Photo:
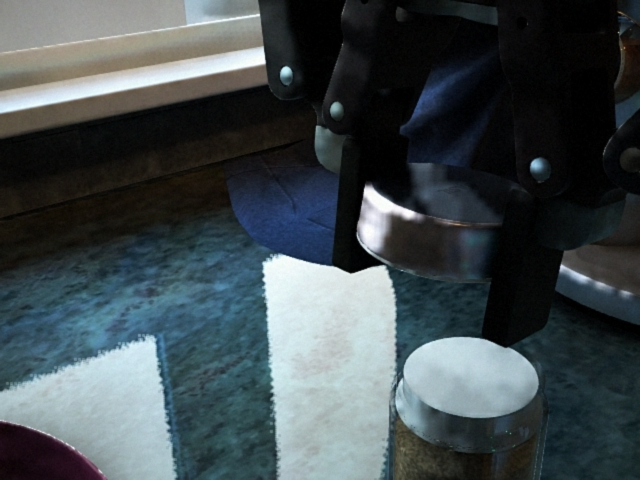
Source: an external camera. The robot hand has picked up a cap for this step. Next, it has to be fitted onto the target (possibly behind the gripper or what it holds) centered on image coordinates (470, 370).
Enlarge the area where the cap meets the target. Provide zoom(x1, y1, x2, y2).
zoom(240, 80, 560, 400)
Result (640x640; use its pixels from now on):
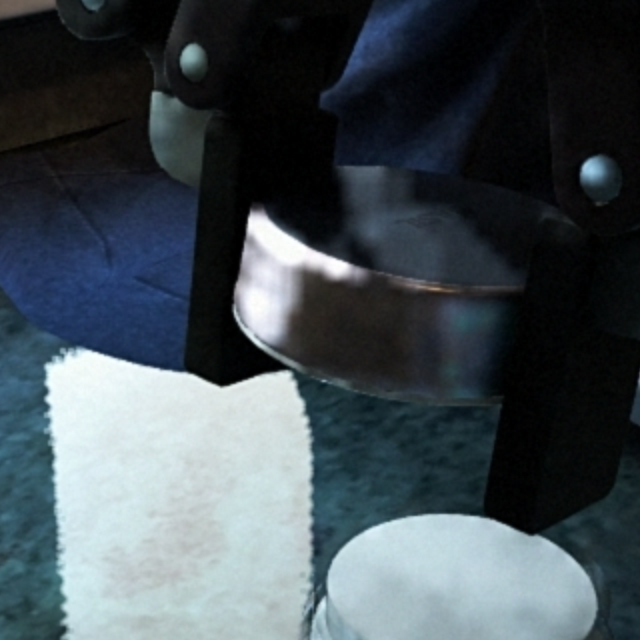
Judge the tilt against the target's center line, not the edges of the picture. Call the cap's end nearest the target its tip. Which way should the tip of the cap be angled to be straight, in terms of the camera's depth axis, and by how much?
Away from the camera, 3°
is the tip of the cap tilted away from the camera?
no
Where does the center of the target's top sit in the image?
[460, 581]
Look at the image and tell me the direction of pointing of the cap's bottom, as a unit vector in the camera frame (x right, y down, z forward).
[-0.10, 0.91, 0.41]
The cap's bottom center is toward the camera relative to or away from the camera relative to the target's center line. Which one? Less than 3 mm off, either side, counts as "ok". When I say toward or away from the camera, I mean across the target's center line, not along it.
ok
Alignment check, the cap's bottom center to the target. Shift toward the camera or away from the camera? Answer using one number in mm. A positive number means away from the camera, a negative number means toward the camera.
-1.9
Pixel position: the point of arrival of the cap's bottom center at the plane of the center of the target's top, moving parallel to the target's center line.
[393, 568]
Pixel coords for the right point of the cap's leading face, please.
[581, 356]
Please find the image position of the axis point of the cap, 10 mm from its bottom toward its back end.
[417, 255]
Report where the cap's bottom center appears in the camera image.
[404, 327]
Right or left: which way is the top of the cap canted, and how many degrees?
Right, 7 degrees
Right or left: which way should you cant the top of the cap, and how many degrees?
Left, 7 degrees
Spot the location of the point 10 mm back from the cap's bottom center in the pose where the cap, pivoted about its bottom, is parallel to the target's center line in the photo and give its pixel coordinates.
[407, 256]
